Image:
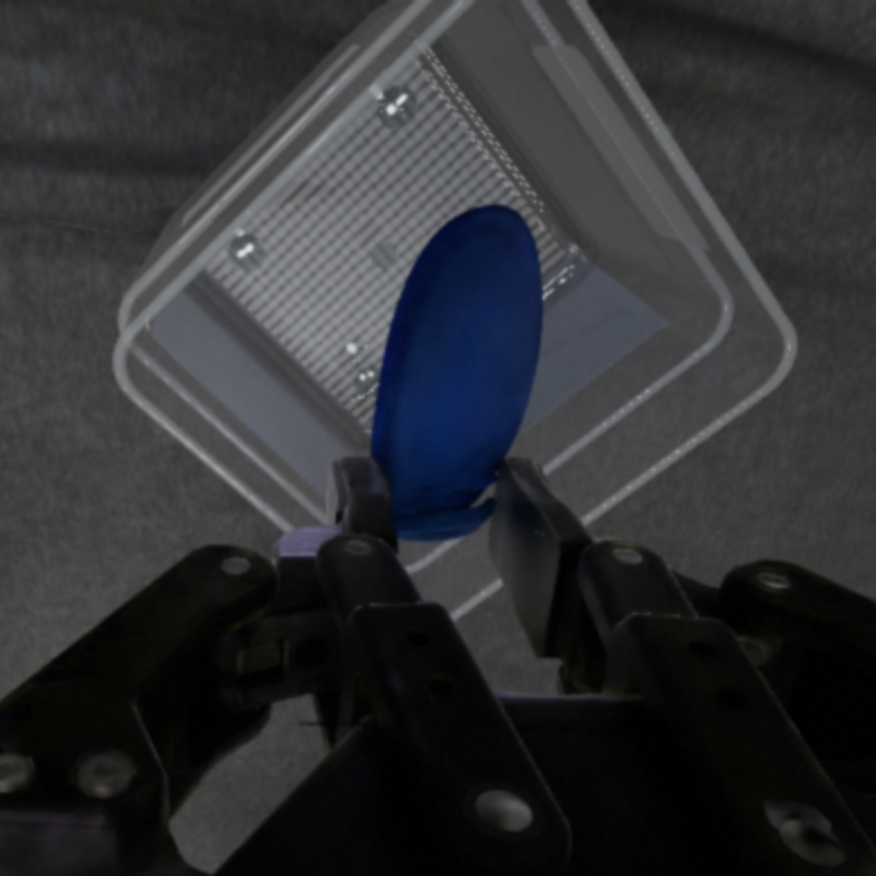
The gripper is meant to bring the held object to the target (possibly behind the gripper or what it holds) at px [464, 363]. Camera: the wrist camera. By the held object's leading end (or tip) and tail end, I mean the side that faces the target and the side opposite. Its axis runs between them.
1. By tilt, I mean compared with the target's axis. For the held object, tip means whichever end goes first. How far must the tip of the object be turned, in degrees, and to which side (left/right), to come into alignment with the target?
4.0 degrees, left
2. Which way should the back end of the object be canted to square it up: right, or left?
It should be canted right.
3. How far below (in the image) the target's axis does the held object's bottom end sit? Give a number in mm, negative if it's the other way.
2
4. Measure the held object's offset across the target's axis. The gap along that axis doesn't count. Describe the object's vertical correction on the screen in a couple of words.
Move it up
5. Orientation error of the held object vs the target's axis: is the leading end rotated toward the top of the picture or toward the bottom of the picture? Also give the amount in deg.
down, 4.5 degrees
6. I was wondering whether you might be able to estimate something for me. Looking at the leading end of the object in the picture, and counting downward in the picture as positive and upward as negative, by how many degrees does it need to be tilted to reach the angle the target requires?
-4.5°
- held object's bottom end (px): (454, 385)
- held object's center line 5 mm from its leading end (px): (460, 394)
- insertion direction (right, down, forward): [-0.08, -0.51, 0.86]
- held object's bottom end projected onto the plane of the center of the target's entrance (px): (447, 374)
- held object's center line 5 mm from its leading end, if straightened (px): (462, 396)
